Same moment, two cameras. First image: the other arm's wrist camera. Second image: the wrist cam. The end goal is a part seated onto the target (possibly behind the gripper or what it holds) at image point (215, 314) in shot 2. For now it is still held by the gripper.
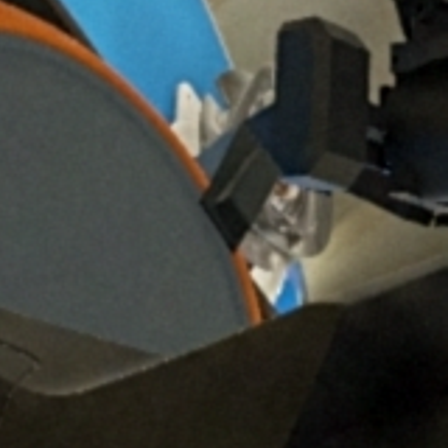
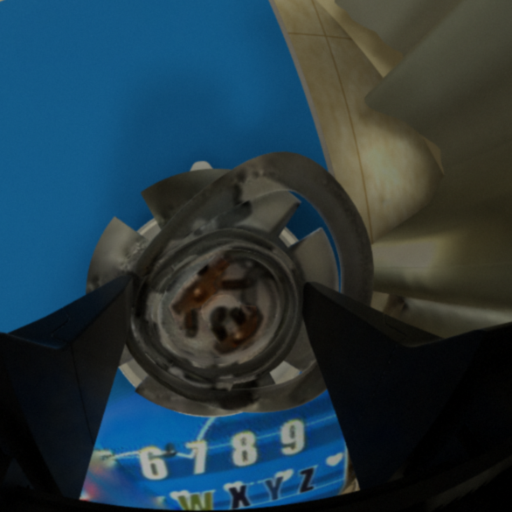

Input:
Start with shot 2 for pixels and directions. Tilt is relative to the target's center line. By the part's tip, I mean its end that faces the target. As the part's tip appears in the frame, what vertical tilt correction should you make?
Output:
Tip tilted down

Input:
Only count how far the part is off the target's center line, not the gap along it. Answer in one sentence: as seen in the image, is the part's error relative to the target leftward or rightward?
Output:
Its error is leftward.

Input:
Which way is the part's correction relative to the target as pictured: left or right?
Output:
Right

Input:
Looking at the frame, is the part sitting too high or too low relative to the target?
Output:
Too high
